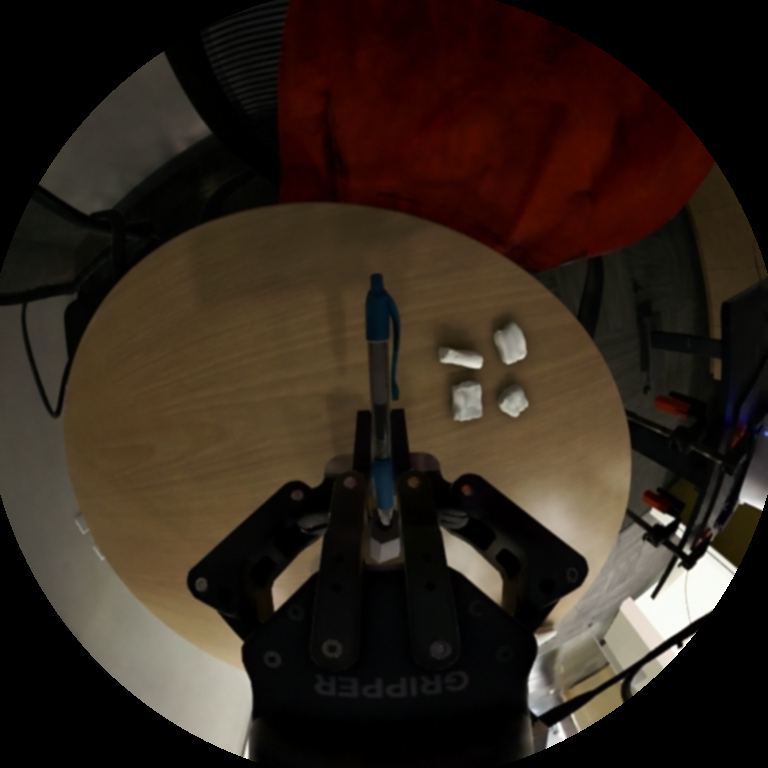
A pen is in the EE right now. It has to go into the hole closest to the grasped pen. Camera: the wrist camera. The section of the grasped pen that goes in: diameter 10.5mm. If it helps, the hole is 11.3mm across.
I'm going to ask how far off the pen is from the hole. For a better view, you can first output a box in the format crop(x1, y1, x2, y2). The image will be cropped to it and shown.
crop(340, 470, 440, 570)
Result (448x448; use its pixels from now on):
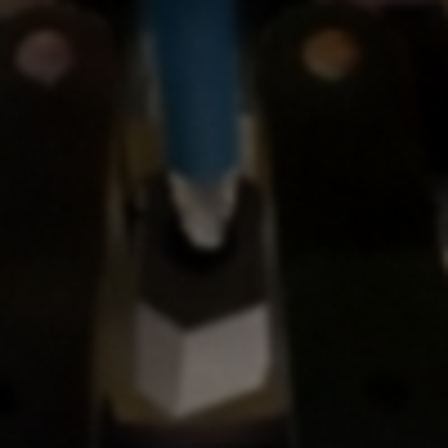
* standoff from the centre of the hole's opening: 11 mm
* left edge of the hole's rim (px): (161, 235)
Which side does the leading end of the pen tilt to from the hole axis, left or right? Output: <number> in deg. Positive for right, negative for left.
6
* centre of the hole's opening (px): (199, 240)
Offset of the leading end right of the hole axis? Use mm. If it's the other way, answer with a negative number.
1
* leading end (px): (206, 238)
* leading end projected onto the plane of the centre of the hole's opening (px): (202, 269)
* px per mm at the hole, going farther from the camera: 5.8
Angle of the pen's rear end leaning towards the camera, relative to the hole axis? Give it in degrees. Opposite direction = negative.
-14
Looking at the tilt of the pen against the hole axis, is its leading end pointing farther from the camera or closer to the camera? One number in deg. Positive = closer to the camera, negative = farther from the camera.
14
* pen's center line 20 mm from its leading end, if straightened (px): (215, 171)
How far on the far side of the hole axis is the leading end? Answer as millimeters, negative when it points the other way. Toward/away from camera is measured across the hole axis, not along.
-5
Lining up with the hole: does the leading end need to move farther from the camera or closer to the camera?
farther
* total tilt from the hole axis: 15°
